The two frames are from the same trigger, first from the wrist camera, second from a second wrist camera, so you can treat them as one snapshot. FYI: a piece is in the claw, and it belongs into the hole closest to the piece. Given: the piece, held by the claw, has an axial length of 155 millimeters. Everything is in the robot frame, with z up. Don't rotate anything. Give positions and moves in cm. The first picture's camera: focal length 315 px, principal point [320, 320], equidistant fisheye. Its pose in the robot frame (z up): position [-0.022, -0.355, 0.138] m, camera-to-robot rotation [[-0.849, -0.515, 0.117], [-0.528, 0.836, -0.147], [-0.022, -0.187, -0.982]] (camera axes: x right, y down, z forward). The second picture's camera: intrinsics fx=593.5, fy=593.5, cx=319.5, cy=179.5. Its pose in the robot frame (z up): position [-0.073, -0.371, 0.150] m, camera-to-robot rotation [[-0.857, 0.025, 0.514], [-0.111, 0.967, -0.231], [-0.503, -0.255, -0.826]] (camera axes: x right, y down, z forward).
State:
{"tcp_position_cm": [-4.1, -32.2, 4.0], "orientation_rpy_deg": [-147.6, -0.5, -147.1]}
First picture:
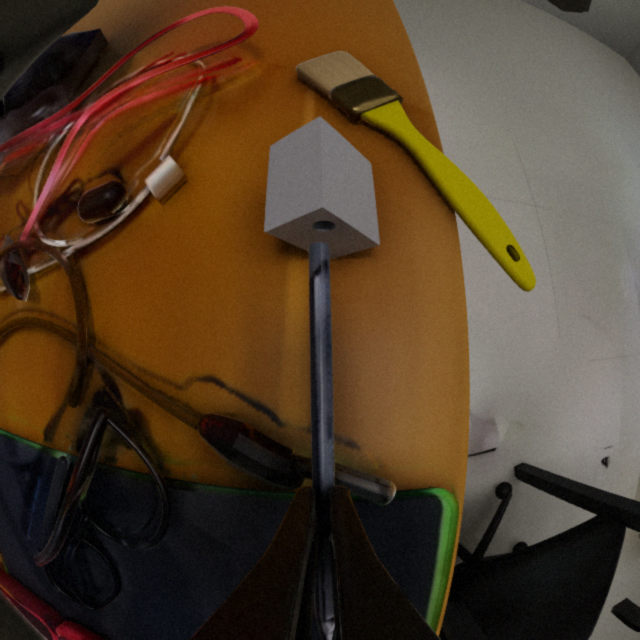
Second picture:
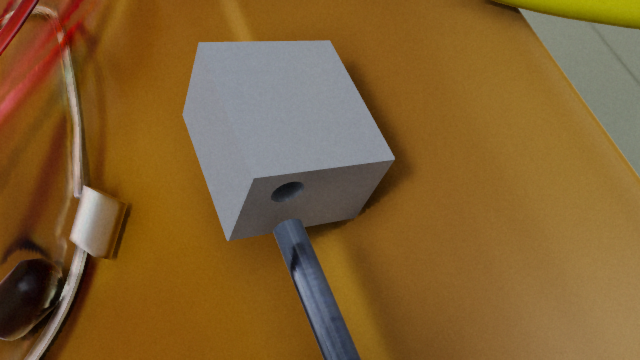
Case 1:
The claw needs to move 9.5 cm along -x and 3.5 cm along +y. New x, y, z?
[-13.6, -28.7, 4.0]
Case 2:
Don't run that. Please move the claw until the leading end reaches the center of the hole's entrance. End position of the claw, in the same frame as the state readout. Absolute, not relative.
[-3.7, -33.1, 3.6]
